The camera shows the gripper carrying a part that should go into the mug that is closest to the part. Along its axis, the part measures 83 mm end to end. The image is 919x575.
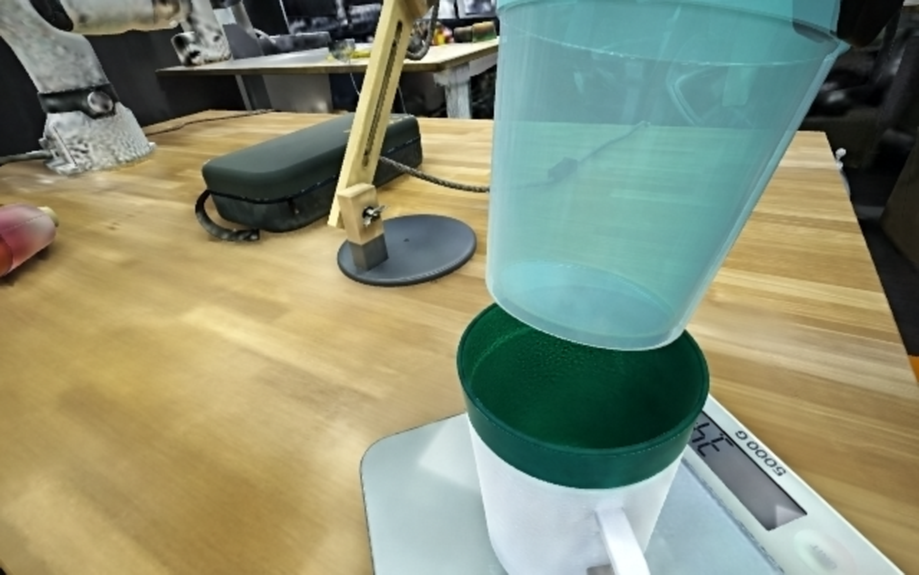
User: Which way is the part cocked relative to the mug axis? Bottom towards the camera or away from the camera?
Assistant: Towards
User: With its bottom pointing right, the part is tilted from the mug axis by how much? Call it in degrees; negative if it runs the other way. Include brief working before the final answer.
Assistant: Bottom at (579, 301)
50 mm back along its center line: (629, 118)
If it were straight, that would be at (592, 122)
The difference has a component of 38.3 px right
At about 4.46 px/mm, that's 38.3 / 4.46 = 8.6 mm
Its upper end leans asin(8.6 / 50) = 10° that way, so its bottom points left
=> -10
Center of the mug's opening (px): (575, 350)
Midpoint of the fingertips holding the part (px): (830, 39)
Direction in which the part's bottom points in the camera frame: [-0.14, 0.91, 0.40]
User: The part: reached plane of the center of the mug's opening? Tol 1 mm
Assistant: No
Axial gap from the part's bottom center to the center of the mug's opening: 18.9 mm
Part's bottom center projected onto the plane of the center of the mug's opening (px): (575, 350)
